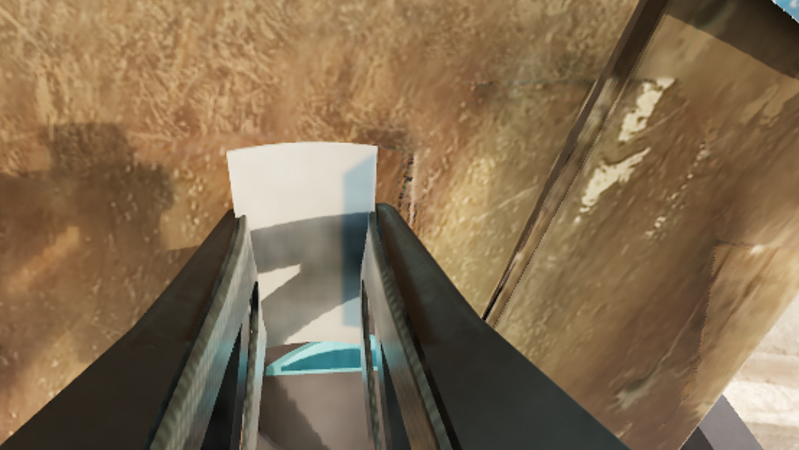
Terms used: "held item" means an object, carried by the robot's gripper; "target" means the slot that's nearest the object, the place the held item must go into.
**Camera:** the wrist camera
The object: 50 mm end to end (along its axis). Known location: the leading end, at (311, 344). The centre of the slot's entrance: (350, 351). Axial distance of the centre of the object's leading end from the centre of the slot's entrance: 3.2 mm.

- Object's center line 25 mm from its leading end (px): (307, 258)
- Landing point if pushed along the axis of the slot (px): (311, 355)
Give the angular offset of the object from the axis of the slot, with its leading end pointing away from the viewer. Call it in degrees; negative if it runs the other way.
6
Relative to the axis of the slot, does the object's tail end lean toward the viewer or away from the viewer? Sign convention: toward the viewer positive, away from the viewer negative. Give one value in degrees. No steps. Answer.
6
